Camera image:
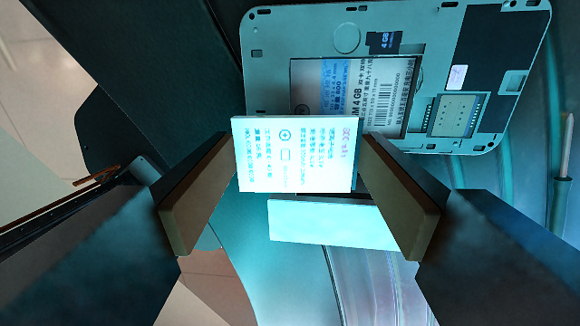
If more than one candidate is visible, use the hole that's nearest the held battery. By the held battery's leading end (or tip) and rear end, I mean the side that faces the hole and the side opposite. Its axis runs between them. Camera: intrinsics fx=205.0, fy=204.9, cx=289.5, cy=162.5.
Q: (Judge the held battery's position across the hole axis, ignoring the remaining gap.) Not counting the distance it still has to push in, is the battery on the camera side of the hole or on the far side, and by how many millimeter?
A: On the camera side, 5.9 mm.

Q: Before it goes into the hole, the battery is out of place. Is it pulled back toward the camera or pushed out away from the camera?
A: Pulled back

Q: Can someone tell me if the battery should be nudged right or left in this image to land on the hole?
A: It should be nudged right.

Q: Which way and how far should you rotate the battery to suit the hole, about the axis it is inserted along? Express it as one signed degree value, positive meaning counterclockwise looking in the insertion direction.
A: -5.1°

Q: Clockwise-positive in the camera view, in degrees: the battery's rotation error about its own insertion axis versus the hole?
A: -5.1°

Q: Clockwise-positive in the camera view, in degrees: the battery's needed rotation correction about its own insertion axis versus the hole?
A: 5.1°
